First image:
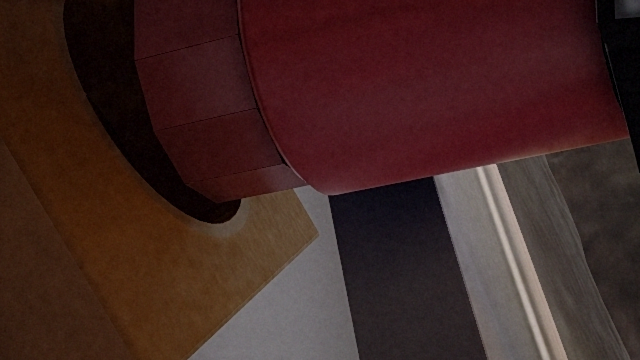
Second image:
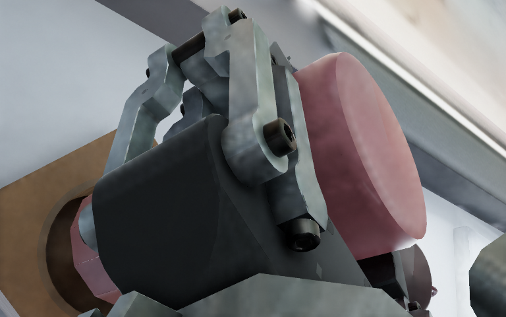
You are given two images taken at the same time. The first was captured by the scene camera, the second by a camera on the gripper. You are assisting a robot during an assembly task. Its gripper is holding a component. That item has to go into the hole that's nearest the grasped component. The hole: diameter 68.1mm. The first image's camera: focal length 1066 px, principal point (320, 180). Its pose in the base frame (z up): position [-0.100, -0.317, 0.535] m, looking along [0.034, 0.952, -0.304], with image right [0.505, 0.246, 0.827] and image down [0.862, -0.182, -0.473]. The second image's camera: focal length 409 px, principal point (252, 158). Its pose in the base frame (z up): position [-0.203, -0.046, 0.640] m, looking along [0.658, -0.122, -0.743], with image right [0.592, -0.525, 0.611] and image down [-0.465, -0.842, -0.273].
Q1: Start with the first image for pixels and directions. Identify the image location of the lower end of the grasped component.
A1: (198, 79)

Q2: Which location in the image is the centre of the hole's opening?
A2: (159, 100)

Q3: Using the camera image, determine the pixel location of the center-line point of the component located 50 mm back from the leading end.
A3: (393, 32)

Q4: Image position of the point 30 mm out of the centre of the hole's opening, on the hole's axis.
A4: (259, 37)

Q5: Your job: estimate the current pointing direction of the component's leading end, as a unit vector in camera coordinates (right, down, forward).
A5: [-0.93, 0.18, 0.33]

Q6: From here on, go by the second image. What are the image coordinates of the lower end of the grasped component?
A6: (128, 243)

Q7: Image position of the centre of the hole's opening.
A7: (119, 247)

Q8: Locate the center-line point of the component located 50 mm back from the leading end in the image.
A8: (202, 213)

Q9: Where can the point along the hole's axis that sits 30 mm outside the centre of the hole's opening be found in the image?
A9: (144, 240)

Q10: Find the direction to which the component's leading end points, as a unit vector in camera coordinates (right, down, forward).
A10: [-0.79, 0.35, 0.51]

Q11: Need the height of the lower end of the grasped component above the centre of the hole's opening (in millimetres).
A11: 11 mm

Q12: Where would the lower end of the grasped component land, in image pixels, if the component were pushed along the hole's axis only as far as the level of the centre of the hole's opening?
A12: (119, 245)

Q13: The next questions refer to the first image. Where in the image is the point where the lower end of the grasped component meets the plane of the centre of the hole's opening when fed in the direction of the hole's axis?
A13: (162, 102)

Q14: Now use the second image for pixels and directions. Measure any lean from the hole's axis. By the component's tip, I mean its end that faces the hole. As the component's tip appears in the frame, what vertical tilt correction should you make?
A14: Tip tilted up

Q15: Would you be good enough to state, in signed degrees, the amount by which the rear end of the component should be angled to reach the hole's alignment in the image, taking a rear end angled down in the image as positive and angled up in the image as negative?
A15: +3°

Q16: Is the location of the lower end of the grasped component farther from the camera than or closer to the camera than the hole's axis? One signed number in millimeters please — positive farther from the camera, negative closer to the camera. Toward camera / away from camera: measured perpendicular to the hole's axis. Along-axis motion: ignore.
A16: 0

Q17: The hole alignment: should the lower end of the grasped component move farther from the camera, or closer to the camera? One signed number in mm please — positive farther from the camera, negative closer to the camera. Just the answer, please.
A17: 0

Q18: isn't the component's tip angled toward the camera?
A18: yes

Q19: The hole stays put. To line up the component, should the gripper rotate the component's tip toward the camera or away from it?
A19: Rotate the tip 17° away from the camera.

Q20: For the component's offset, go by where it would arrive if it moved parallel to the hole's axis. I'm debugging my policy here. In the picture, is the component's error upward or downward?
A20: Upward

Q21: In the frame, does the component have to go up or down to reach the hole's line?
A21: It has to go down in the frame.
